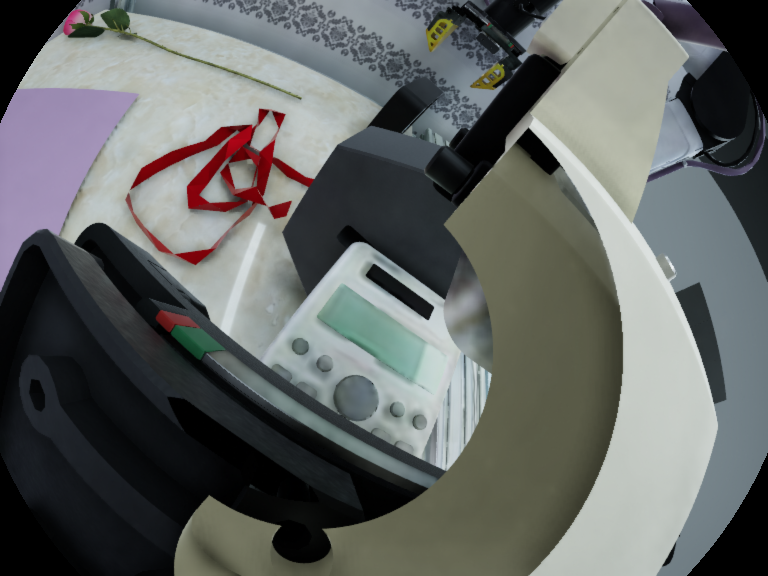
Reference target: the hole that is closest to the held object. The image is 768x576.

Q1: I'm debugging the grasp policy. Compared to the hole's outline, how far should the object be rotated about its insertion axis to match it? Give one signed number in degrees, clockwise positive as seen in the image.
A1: 11°
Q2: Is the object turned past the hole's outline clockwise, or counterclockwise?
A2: counterclockwise
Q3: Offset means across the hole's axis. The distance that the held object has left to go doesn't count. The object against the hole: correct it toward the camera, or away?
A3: away
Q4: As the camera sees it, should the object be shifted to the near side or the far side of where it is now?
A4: the far side
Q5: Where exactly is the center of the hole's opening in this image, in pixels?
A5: (395, 280)
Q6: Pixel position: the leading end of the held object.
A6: (412, 283)
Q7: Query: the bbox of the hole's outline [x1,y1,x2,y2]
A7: [334, 223, 452, 327]
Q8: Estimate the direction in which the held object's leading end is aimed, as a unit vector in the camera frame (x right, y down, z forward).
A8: [0.42, -0.67, 0.61]
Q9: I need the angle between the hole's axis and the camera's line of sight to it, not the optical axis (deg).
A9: 49°
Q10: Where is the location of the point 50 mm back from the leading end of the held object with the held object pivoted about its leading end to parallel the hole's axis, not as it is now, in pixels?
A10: (374, 357)
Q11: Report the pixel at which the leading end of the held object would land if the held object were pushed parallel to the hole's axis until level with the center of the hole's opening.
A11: (413, 281)
